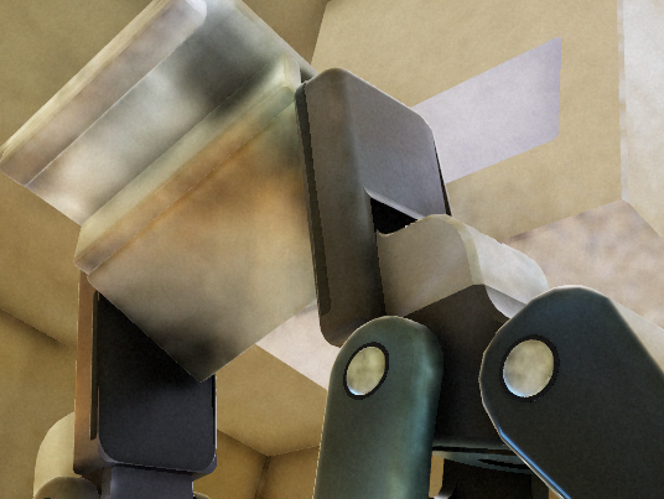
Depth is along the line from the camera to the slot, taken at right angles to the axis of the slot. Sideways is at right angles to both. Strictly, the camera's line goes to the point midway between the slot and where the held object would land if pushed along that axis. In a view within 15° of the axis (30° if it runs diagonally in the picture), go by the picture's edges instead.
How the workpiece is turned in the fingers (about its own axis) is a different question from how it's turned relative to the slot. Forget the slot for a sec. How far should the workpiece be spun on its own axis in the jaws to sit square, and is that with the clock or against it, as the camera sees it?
12 degrees with the clock
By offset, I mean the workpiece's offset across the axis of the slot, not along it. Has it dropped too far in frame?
Yes
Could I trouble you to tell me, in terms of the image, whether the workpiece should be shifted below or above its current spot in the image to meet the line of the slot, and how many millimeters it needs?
Above, 28.8 mm
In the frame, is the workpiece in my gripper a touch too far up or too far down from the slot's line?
down
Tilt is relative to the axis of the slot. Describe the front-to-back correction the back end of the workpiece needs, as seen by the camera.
Leaning toward the camera
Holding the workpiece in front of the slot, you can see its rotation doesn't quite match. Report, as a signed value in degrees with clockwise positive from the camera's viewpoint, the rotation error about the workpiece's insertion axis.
-21 degrees
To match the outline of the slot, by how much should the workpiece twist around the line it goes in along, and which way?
Clockwise, 21°.
